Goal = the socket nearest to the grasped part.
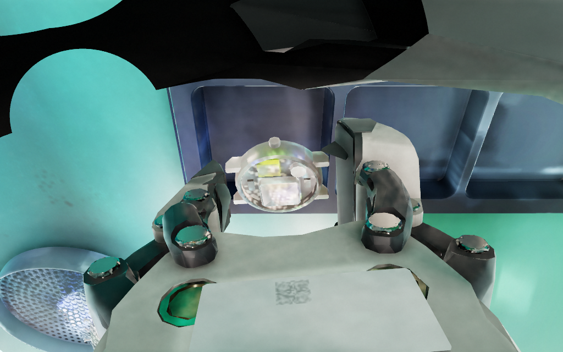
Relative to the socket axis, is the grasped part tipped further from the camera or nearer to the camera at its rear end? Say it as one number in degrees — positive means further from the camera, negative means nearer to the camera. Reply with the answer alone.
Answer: 8
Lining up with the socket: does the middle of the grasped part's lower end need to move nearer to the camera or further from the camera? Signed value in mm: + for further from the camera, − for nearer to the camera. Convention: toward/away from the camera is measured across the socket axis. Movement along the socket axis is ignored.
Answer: 0.5
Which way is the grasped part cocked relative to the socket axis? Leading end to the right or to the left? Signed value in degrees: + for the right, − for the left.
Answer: -1
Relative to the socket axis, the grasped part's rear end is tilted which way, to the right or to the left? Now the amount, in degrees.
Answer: right, 1°
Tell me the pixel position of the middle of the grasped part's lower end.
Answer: (278, 169)
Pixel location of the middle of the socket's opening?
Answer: (264, 148)
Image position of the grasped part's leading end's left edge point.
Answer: (237, 168)
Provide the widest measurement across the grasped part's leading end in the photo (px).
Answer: 82 px
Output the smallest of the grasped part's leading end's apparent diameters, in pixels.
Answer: 58 px
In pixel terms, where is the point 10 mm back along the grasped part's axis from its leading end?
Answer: (279, 186)
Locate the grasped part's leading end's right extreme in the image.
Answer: (319, 170)
